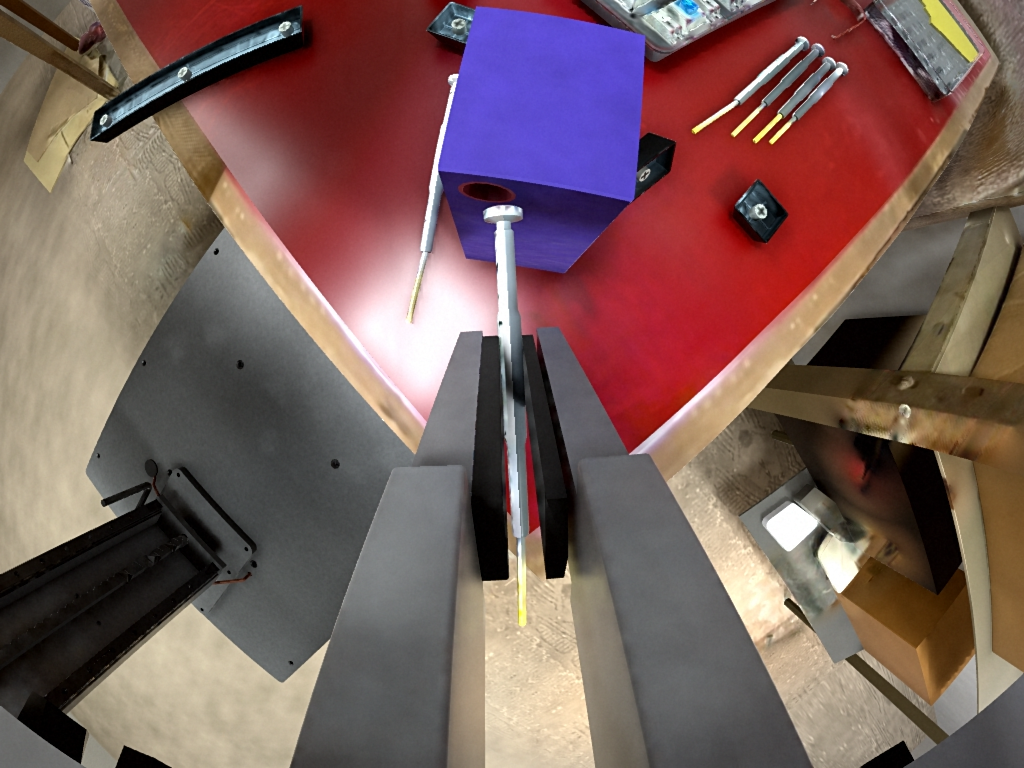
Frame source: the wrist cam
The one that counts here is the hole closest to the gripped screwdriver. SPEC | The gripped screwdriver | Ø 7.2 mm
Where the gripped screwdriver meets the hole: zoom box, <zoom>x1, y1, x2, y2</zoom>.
<zoom>360, 150, 610, 400</zoom>
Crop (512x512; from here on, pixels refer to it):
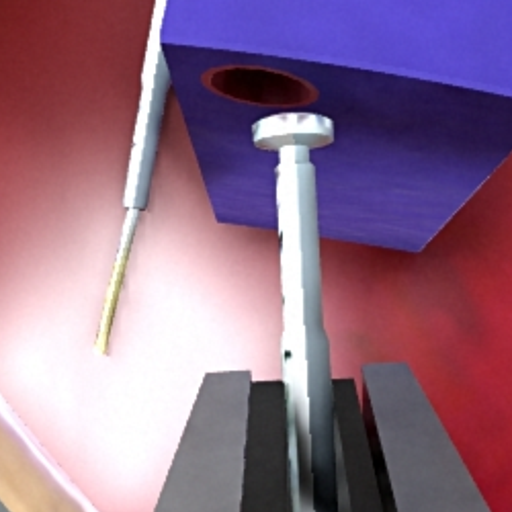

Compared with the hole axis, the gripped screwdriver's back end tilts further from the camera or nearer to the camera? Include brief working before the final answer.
If it were straight, the gripped screwdriver would be seen about 72° from end-on
It's seen about 76° from end-on
Its back end leans 76 - 72 = 4° further from the camera, so its leading end points nearer to the camera
Answer: further
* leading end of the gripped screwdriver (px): [292, 120]
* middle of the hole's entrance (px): [259, 87]
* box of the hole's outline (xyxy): [209, 68, 310, 104]
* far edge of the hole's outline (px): [258, 103]
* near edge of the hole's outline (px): [261, 69]
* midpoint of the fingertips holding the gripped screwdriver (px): [309, 439]
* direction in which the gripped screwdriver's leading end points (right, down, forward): [-0.05, -0.99, -0.14]
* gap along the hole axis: 2.7 mm
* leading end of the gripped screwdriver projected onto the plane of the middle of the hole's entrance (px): [296, 93]
